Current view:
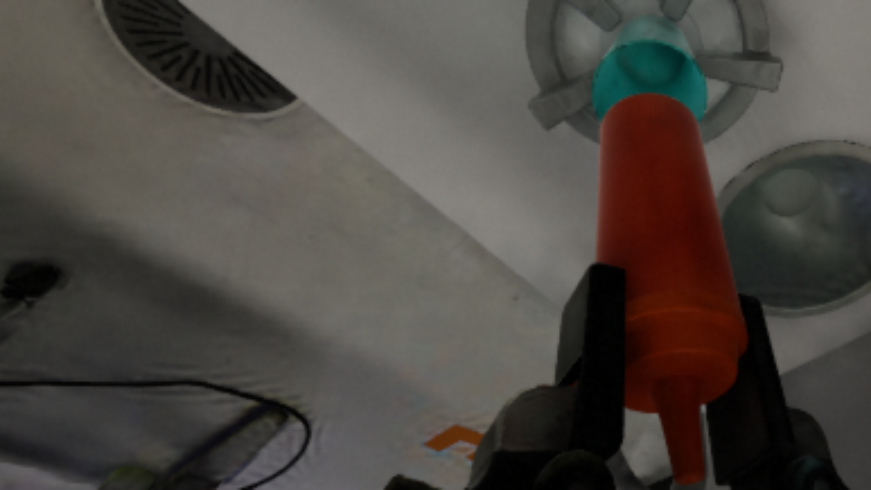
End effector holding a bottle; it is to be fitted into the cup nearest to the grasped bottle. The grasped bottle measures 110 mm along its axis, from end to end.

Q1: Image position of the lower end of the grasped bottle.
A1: x=650, y=132
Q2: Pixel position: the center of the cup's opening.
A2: x=650, y=97
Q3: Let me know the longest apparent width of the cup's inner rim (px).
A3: 111 px
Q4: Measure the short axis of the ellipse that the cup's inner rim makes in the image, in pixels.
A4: 102 px
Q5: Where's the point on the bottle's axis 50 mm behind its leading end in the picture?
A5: x=651, y=241
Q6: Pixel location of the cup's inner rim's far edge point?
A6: x=648, y=146
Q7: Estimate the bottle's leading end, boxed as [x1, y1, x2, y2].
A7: [600, 90, 698, 169]
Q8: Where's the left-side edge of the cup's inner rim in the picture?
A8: x=593, y=93
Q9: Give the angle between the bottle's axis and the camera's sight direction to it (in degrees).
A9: 37.2°
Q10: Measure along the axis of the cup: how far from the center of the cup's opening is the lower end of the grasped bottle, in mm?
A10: Can't tell exactly from this far: about 26 to 47 mm. A closer look would help.
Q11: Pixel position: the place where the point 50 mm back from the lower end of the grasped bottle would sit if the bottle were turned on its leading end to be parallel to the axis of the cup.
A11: x=647, y=214
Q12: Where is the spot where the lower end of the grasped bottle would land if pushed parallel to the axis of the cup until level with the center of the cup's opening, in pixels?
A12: x=651, y=97
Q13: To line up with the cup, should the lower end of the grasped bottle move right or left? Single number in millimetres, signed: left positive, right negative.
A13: 1
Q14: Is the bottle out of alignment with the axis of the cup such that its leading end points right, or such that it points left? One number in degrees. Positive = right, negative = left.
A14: -1.6
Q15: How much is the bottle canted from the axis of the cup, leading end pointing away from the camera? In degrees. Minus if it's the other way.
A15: -11.5
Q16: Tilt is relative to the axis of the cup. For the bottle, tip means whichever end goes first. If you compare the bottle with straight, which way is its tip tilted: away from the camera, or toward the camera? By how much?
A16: Toward the camera, 11.5 degrees
